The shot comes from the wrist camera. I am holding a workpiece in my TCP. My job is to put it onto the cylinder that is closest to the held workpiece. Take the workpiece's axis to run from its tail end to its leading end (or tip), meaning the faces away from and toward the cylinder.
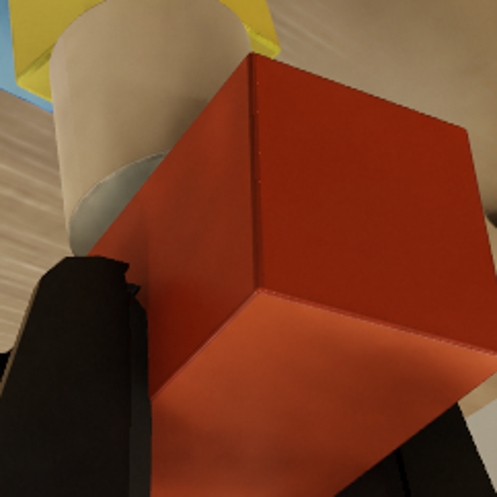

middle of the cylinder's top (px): (182, 223)
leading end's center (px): (232, 234)
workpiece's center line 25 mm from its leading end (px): (237, 426)
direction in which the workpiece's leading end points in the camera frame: [-0.07, -0.68, 0.73]
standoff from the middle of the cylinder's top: 6.4 mm
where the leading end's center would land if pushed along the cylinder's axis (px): (223, 194)
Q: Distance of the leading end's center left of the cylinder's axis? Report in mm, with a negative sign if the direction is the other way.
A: -5.9
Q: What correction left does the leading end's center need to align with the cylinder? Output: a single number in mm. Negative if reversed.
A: 5.9
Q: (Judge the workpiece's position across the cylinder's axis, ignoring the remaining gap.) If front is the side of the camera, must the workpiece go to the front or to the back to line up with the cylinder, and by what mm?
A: To the back, 4.1 mm.
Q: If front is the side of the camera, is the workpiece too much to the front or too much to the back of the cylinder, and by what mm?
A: Too much to the front, 4.1 mm.
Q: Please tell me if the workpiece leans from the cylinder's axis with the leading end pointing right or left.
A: right
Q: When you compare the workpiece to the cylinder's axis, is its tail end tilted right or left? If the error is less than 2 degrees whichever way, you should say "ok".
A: left
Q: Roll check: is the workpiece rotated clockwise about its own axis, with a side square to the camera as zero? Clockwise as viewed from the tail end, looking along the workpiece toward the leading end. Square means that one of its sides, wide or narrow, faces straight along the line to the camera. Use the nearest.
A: yes
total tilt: 10 degrees
